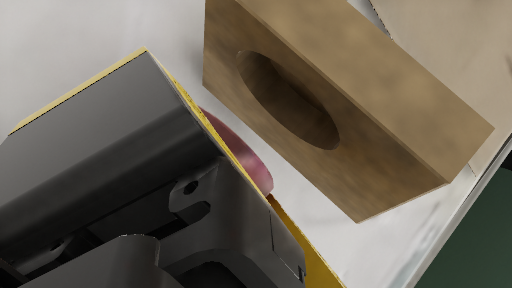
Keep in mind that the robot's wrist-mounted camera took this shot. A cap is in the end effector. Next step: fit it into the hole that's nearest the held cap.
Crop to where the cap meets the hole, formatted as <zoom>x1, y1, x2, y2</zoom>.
<zoom>110, 0, 350, 240</zoom>
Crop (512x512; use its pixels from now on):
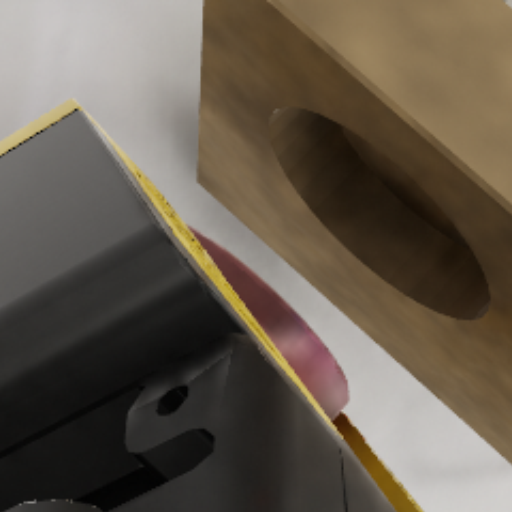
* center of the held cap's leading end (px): (254, 308)
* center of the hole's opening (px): (375, 217)
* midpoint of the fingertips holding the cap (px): (197, 314)
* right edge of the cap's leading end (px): (351, 399)
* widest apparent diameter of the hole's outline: 292 px
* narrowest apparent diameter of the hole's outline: 96 px
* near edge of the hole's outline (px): (413, 180)
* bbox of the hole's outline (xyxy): [268, 107, 489, 320]
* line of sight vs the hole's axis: 71 deg
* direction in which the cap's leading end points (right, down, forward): [0.66, -0.71, 0.23]
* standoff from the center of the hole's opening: 17.4 mm
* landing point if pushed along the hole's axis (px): (348, 210)

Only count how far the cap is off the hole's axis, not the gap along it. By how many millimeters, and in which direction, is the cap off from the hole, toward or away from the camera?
5.2 mm away from the camera

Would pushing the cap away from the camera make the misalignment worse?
Yes

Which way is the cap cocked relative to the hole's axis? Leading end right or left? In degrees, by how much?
left, 1 deg
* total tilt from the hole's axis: 1 deg
